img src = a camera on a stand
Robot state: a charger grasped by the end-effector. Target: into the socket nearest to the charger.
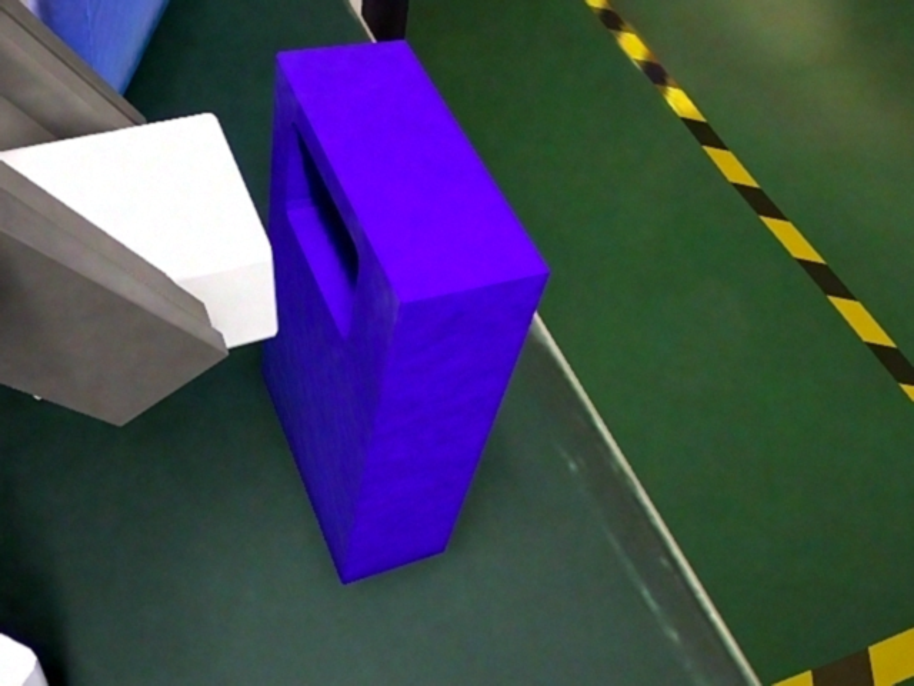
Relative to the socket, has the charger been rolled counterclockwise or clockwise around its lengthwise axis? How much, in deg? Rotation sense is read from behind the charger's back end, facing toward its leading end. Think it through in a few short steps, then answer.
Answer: Across its leading end, its midline runs from (219, 156) to (277, 297)
Matched to the socket, that would run from (219, 156) to (277, 298)
So it's rolled about 1° counterclockwise
Final answer: counterclockwise, 1 degree
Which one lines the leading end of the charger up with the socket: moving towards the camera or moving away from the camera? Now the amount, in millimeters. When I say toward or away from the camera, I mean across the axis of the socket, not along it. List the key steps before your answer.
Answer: Leading end at (246, 223), socket at (318, 231)
Gap along the axis ≈ 14.0 mm
Pushed straight in, it lands at (318, 211)
Its miss has a component of 3.7 px towards the camera
Scale that way ≈ 1.47 px/mm
Offset = 3.7 / 1.47 = 2.5 mm
Final answer: away, 2.5 mm
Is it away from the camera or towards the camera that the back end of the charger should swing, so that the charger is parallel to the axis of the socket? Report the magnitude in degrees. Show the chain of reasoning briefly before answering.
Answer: Leading end at (246, 223)
10 mm back along its center line: (192, 235)
If it were straight, that would be at (191, 232)
The difference has a component of 0.6 px away from the camera
At about 0.89 px/mm, that's 0.6 / 0.89 = 0.7 mm
Its back end leans asin(0.7 / 10) = 4° that way, so its leading end points towards the camera
Final answer: towards, 4 degrees
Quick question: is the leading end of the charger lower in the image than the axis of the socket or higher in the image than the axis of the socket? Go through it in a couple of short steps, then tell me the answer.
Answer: Leading end at (246, 223), socket at (318, 231)
Gap along the axis ≈ 14.0 mm
Pushed straight in, it lands at (318, 211)
Its miss has a component of 19.7 px up in the image
Scale that way ≈ 5.31 px/mm
Offset = 19.7 / 5.31 = 3.7 mm
Final answer: higher
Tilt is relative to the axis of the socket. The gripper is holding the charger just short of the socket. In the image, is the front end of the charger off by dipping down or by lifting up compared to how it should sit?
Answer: up
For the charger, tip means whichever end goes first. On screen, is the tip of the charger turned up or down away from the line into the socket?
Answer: up
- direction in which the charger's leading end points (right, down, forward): [0.91, -0.26, 0.31]
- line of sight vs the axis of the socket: 74 degrees
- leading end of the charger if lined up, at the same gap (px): (247, 243)
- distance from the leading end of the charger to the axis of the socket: 4.5 mm
